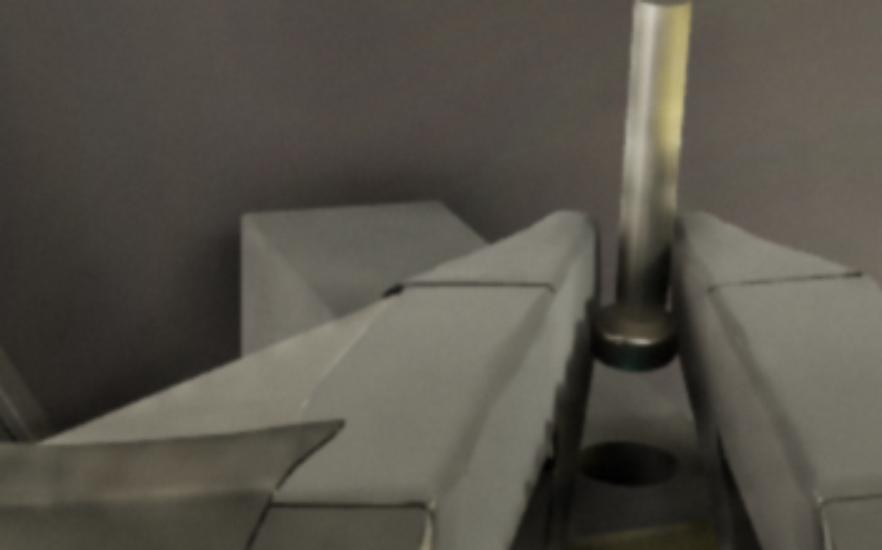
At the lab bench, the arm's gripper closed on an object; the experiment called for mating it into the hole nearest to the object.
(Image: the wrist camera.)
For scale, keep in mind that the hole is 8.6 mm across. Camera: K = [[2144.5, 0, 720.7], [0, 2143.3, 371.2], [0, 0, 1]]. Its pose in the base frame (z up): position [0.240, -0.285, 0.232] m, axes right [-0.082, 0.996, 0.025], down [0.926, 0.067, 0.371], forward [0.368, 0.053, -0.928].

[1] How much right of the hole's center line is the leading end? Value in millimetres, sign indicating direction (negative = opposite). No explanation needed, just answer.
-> -0.1

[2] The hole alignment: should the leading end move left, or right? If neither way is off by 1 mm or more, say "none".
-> none

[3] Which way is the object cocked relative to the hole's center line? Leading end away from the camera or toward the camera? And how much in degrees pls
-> 7° away

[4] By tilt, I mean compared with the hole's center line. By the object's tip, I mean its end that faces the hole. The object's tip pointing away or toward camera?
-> away

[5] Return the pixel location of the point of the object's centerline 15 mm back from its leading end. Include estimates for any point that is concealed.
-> (646, 174)

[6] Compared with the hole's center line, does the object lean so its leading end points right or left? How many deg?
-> 0°

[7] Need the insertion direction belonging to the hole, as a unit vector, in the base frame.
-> [1.00, 0.00, 0.00]

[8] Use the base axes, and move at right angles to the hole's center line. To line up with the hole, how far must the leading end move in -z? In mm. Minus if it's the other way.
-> +2.6

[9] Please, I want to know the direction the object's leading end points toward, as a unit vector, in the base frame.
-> [0.99, 0.00, -0.12]

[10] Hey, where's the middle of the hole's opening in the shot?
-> (627, 463)

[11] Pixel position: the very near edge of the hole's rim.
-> (625, 486)

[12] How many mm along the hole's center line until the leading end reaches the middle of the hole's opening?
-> 10.5 mm

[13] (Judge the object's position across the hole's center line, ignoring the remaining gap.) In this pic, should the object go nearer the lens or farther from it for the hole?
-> Farther

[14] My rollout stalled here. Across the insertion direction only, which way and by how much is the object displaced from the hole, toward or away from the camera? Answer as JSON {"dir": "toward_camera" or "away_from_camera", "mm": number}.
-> {"dir": "toward_camera", "mm": 2.7}

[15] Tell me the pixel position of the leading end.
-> (633, 353)

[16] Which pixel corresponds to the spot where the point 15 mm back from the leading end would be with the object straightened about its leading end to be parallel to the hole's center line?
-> (646, 166)

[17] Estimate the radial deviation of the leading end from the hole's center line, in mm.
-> 2.7
